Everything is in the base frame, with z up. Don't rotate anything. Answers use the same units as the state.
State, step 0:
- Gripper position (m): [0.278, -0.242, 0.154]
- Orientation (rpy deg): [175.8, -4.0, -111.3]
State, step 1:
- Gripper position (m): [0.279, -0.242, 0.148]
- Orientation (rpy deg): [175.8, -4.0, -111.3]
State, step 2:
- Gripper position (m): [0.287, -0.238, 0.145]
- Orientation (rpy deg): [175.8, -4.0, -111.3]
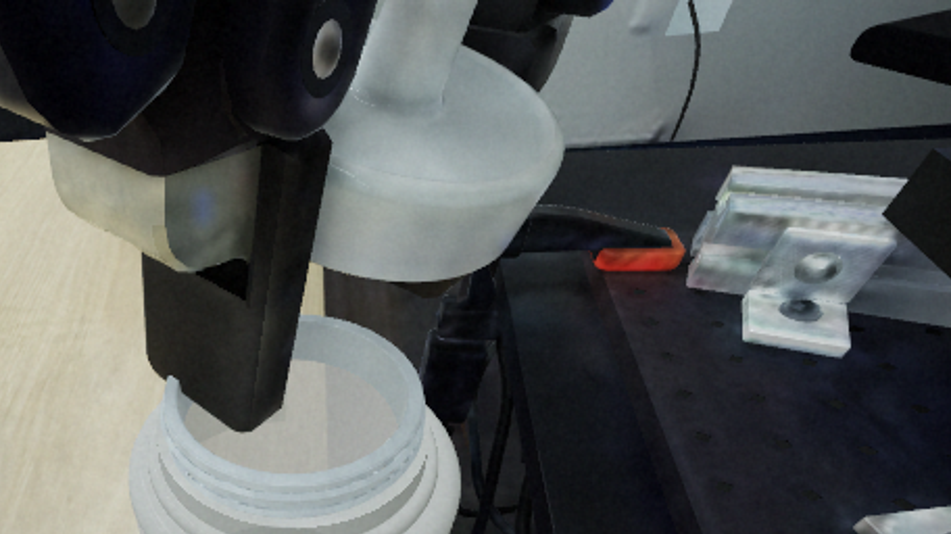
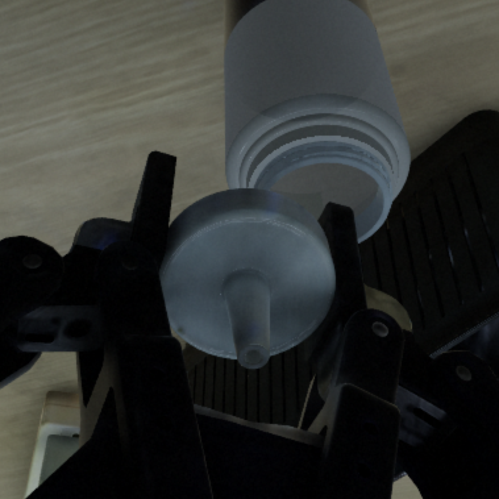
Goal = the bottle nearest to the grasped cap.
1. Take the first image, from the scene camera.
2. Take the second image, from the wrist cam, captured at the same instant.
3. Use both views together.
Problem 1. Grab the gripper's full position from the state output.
[0.287, -0.238, 0.145]
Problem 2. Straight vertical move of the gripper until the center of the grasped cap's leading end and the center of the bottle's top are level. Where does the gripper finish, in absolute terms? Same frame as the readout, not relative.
[0.287, -0.238, 0.126]
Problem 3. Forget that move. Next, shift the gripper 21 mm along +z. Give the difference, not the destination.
[0.000, 0.000, 0.021]
